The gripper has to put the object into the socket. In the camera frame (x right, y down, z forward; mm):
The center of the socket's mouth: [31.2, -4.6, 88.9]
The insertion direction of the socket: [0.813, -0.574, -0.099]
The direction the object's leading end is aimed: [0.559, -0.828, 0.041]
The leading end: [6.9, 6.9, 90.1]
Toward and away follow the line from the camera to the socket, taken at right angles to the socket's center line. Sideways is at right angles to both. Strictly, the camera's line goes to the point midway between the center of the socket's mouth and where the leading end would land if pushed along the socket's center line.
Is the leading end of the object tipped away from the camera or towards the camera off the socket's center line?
away
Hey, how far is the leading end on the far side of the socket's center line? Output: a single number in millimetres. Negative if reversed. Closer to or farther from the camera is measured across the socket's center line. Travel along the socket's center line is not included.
-2.1
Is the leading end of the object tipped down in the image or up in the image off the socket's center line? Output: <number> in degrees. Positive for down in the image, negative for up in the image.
-22
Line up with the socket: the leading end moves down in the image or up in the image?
down
